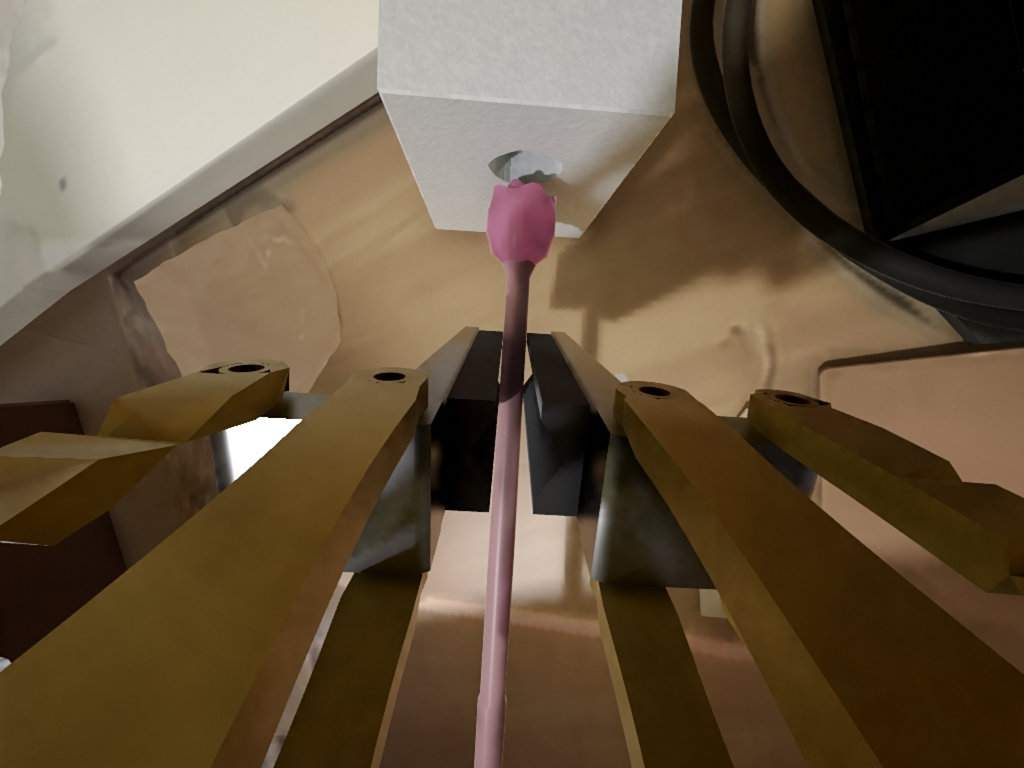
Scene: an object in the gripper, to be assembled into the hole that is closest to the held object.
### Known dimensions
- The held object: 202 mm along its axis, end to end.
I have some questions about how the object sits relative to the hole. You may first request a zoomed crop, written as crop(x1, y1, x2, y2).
crop(310, 120, 670, 480)
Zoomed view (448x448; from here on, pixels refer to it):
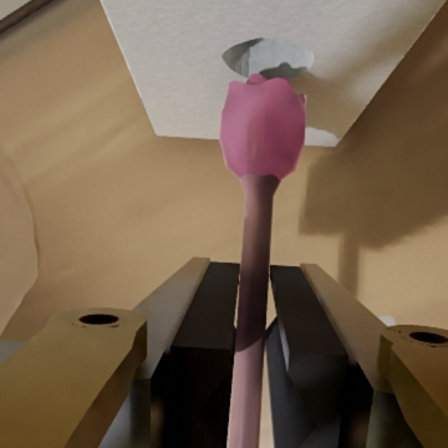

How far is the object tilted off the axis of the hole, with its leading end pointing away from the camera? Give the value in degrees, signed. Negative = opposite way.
0

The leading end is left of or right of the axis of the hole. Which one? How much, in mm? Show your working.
Leading end at (266,84), hole at (268,61)
Gap along the axis ≈ 3.9 mm
Pushed straight in, it lands at (267,67)
Its miss has a component of 1.1 px left
Scale that way ≈ 4.3 px/mm
Offset = 1.1 / 4.3 = 0.3 mm
So: 0.3 mm left

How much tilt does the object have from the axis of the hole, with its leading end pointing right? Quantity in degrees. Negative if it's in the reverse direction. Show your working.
Leading end at (266,84)
50 mm back along its center line: (253,295)
If it were straight, that would be at (256,296)
The difference has a component of 3.3 px left
At about 4.13 px/mm, that's 3.3 / 4.13 = 0.8 mm
Its tail end leans asin(0.8 / 50) = 1° that way, so its leading end points right
So: 1

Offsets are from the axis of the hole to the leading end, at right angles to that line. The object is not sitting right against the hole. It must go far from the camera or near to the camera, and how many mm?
Near to the camera, by 3.2 mm.

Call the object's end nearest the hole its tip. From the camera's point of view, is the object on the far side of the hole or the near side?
The far side

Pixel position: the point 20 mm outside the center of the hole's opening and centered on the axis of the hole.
(264,150)

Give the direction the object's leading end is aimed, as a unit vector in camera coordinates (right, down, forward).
[0.06, -1.00, -0.06]

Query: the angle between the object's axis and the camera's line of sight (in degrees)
68

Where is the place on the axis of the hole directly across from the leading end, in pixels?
(267,78)
